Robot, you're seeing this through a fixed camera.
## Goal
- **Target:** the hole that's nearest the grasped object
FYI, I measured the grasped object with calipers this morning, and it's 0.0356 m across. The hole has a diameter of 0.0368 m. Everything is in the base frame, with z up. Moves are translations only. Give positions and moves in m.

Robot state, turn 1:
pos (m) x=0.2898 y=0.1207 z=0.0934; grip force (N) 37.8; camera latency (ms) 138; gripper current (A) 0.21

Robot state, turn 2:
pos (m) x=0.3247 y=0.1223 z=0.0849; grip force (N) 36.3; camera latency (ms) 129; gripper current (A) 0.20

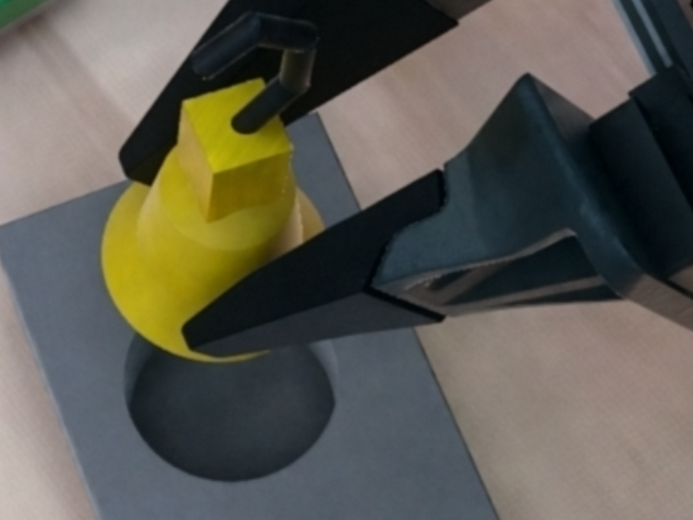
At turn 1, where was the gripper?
x=0.2898 y=0.1207 z=0.0934
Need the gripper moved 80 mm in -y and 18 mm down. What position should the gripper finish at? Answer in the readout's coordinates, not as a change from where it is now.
x=0.3247 y=0.0423 z=0.0669
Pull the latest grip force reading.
36.3 N
